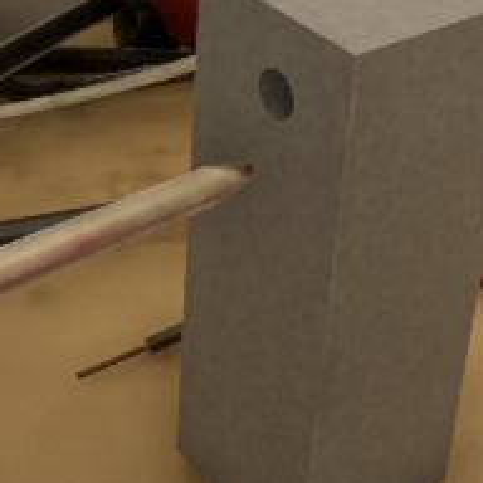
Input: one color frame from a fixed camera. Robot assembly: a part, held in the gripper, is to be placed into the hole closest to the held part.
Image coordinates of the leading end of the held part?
[249, 169]
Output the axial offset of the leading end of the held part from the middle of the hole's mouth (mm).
7.9 mm
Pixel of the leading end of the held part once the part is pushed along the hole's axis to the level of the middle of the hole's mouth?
[289, 154]
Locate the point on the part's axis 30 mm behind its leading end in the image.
[87, 236]
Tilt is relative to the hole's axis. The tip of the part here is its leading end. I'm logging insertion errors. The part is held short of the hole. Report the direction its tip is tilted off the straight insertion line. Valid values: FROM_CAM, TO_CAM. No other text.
FROM_CAM
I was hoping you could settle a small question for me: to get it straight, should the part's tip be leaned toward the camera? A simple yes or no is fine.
Yes
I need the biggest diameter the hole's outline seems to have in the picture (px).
55 px
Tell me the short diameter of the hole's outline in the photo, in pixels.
31 px
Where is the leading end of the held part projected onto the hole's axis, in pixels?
[235, 108]
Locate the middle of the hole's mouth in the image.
[276, 94]
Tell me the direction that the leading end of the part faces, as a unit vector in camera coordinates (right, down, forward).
[0.66, -0.22, 0.71]
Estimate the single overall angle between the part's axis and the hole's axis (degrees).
5.8 deg
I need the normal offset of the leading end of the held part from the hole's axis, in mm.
9.6 mm
